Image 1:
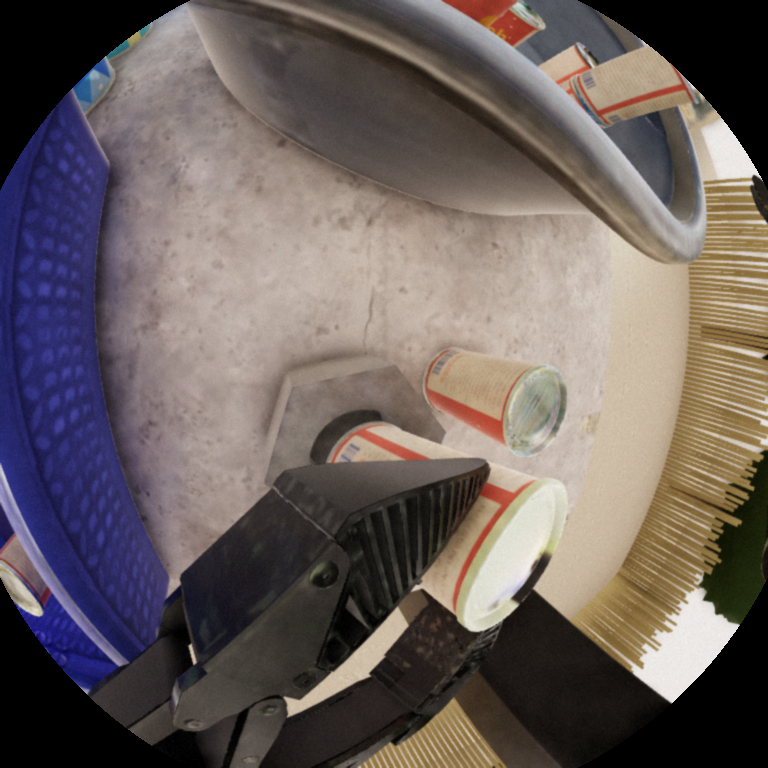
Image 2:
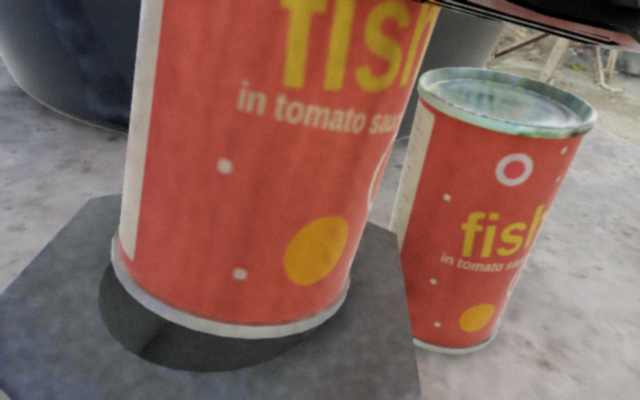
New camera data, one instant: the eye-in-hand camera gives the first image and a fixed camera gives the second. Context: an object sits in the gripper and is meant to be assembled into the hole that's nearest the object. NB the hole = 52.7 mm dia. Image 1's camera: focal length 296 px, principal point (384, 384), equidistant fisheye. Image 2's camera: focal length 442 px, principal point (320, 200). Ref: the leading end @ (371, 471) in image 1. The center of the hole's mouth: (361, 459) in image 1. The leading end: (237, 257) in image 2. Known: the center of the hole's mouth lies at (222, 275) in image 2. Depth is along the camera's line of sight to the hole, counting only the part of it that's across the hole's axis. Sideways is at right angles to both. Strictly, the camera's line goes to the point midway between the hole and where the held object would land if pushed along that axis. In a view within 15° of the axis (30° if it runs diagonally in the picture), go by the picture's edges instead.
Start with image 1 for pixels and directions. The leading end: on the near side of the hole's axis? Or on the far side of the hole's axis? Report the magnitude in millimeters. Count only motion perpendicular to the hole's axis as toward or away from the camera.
Far side, 4.5 mm
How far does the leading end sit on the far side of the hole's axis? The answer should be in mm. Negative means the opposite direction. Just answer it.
4.5
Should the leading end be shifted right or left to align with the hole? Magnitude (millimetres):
Left, 0.9 mm
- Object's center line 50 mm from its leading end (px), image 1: (440, 514)
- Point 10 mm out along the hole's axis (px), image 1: (367, 467)
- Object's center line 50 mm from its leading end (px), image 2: (289, 23)
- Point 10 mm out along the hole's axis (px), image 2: (221, 241)
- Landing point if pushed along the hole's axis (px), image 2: (237, 283)
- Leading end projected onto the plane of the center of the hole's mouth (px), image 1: (366, 464)
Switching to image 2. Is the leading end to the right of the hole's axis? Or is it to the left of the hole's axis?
Right
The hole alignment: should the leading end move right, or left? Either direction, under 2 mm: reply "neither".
Left
